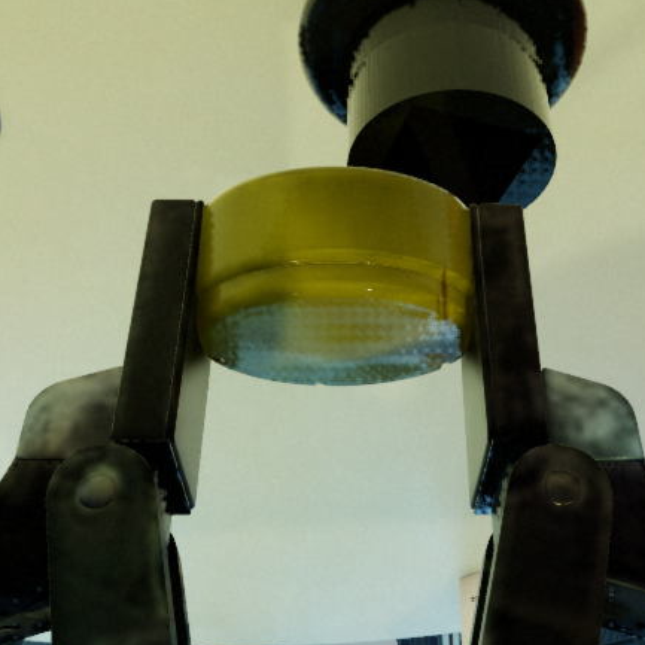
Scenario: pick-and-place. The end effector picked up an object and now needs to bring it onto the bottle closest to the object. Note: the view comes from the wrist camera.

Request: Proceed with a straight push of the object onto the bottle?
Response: Not yet. Swing the object's back end 13 deg toward the viewer, pivoting on its leading end. Move the object 17.5 mm to the right and 3.1 mm away from the viewer. Then slide it straight on.
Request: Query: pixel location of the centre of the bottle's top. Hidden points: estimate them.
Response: (451, 166)
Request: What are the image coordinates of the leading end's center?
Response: (336, 233)
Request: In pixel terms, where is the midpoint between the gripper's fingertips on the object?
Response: (337, 238)
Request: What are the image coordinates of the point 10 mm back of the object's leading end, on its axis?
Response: (336, 298)
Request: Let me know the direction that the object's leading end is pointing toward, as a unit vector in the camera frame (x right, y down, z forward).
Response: [-0.01, -0.91, 0.42]
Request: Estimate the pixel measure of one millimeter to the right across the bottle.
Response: 6.4
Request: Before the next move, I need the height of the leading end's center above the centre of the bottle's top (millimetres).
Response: 15.3 mm
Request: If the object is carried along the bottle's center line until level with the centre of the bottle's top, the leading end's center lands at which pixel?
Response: (337, 156)
